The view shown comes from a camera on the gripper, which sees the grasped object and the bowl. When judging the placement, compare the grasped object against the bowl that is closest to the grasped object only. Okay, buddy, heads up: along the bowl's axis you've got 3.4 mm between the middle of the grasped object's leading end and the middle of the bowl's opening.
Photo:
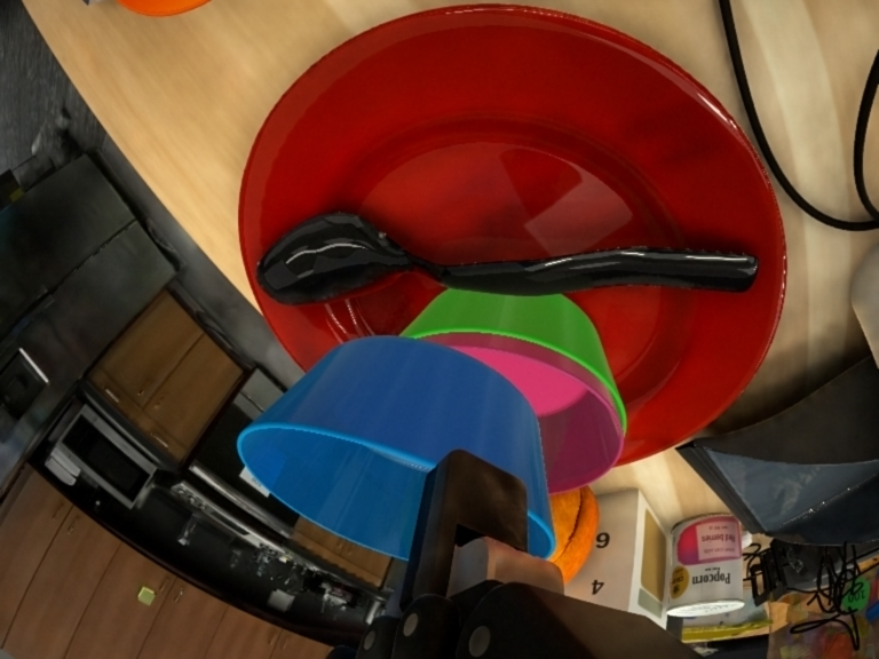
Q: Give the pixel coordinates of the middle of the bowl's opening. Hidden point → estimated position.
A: (486, 439)

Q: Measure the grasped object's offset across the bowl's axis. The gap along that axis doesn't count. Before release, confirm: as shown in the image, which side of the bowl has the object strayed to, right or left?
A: Left

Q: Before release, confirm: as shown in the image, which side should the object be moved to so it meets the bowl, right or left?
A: Right

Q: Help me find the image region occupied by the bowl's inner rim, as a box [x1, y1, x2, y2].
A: [364, 347, 618, 494]

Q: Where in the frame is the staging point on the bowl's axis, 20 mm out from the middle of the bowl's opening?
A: (476, 479)

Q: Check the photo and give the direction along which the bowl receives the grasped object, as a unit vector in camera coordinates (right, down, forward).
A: [0.27, -0.67, 0.69]

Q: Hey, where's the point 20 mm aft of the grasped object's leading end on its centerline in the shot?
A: (409, 456)

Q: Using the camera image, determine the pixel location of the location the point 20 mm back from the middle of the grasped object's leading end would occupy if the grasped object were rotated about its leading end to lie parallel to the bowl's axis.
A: (409, 456)

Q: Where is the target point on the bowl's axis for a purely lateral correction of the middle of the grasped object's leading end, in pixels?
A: (484, 446)

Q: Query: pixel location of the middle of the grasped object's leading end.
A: (424, 415)

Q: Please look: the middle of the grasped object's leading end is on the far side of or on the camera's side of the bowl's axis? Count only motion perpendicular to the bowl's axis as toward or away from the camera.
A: Camera's side

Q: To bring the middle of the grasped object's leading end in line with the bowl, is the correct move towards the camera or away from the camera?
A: Away

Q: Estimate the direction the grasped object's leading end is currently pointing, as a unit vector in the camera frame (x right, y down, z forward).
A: [0.26, -0.67, 0.69]

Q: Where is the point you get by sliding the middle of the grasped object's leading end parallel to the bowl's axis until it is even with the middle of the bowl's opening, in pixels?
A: (426, 409)
